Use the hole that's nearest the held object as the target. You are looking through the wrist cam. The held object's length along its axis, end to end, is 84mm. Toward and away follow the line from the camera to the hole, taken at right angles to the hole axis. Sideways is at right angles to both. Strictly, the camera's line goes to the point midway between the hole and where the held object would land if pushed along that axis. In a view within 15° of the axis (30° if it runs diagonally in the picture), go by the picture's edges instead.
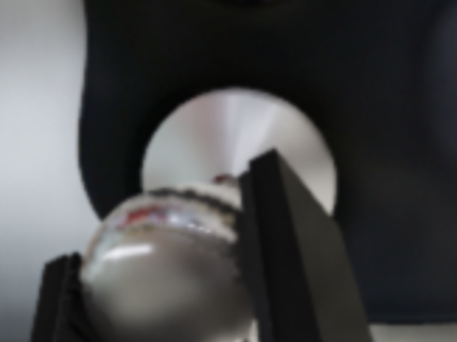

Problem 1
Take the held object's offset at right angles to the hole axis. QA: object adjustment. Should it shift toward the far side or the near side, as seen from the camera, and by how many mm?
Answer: Far side, 10.4 mm
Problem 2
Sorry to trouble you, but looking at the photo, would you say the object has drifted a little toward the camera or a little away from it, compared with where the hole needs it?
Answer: toward
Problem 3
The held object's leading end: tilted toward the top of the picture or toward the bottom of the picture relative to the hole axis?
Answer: Up
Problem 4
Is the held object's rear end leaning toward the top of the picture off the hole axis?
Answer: No
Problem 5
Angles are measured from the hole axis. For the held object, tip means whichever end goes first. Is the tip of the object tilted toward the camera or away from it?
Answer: away
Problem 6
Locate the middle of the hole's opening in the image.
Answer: [220, 188]
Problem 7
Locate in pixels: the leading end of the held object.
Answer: [239, 181]
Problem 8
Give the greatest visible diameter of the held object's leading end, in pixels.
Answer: 191 px
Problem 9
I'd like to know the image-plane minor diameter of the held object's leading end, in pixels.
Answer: 177 px
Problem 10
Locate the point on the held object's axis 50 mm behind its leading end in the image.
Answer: [205, 244]
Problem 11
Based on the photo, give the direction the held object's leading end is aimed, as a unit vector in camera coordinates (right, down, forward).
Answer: [0.17, -0.04, 0.98]
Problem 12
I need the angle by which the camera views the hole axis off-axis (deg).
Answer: 24 deg
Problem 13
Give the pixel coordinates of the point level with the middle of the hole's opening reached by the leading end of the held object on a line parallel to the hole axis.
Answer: [248, 176]
